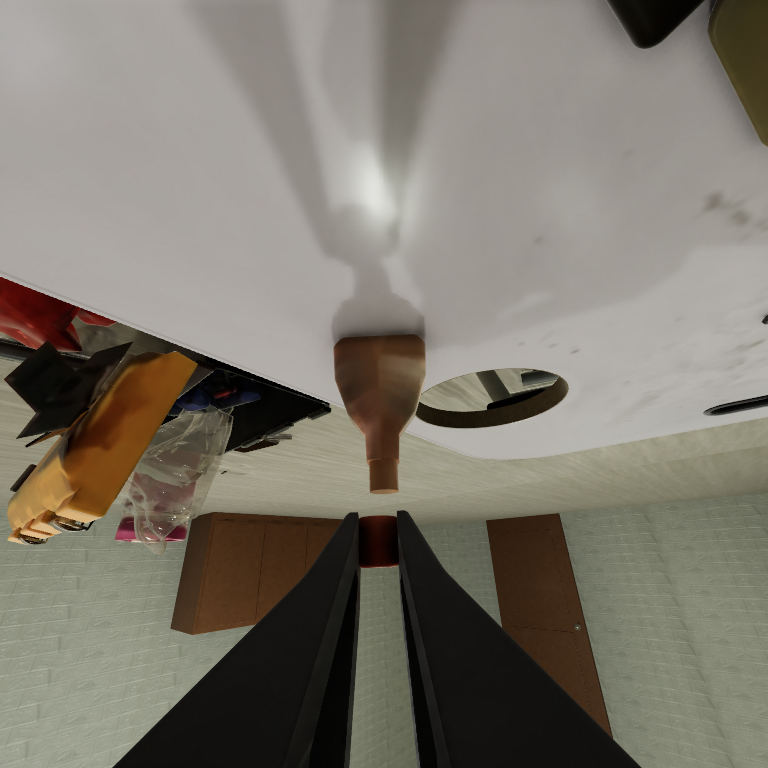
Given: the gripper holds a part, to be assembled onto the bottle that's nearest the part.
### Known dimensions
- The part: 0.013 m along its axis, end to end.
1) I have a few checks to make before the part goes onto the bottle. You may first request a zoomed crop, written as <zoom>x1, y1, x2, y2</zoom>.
<zoom>330, 470, 450, 590</zoom>
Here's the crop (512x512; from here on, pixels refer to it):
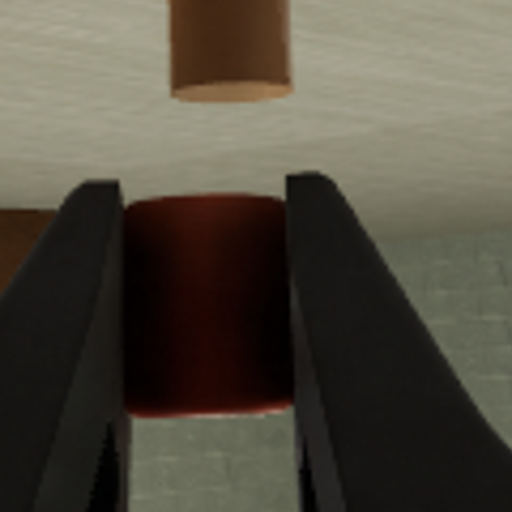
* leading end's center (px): (204, 201)
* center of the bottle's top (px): (231, 93)
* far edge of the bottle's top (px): (231, 103)
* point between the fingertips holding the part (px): (206, 246)
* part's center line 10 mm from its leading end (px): (208, 358)
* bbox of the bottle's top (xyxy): [169, 82, 293, 103]
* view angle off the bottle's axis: 81.0°
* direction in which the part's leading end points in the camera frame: [-0.04, -0.89, 0.45]
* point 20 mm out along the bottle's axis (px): (241, 396)
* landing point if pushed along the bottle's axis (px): (201, 90)
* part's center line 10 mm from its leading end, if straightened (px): (208, 358)

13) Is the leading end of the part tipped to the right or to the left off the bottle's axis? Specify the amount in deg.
left, 0.2°

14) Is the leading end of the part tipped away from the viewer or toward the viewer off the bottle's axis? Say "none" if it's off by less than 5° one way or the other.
none

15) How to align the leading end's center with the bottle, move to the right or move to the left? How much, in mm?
right, 2.2 mm

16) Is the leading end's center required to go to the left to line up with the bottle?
no
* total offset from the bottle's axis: 2.8 mm
